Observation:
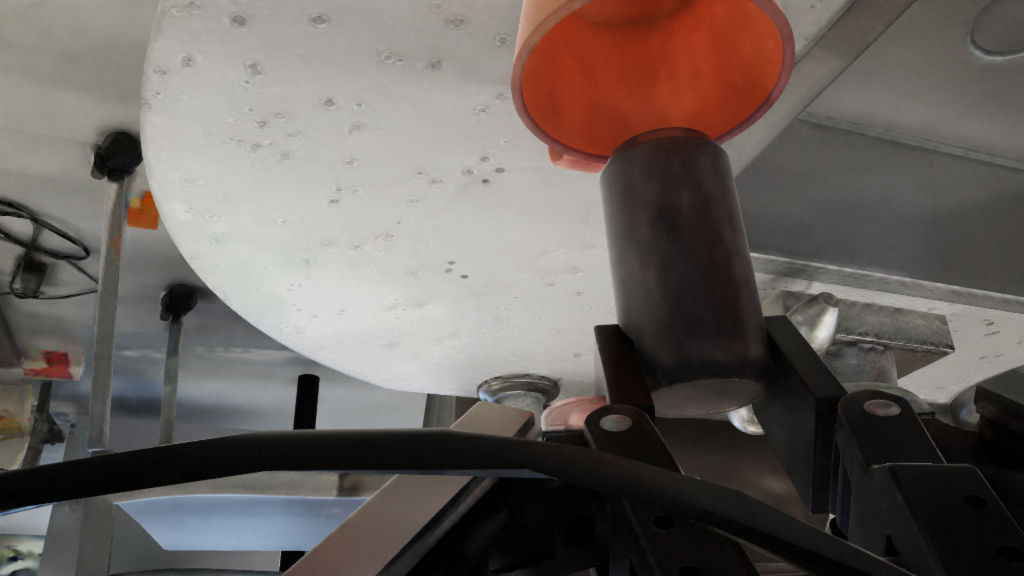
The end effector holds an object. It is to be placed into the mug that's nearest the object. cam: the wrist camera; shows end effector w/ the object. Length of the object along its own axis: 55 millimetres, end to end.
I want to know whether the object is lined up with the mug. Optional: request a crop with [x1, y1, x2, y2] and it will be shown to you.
[350, 0, 880, 530]
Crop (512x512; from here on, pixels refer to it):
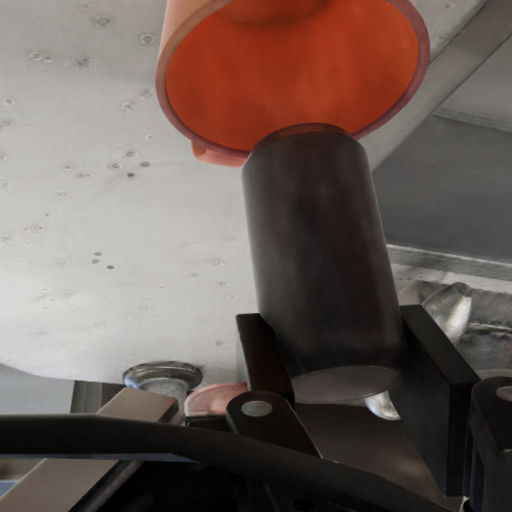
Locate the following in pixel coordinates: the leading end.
(300, 154)
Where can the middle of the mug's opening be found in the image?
(290, 82)
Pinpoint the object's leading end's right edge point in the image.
(356, 144)
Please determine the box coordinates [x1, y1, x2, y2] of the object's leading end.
[246, 120, 356, 184]
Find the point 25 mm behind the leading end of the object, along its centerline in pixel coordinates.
(317, 252)
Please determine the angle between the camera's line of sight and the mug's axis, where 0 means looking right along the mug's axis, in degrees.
50 degrees
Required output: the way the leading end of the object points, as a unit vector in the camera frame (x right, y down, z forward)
[-0.06, -0.90, 0.44]
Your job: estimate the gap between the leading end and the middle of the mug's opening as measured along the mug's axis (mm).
6.9 mm
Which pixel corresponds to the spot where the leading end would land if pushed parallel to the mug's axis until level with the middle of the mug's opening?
(297, 129)
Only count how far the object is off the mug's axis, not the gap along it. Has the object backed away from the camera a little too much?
Yes
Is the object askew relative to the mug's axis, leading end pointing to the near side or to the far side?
near side
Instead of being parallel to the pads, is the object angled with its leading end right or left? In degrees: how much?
left, 1 degree
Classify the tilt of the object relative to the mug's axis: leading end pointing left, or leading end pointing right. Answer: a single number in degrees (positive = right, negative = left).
-2
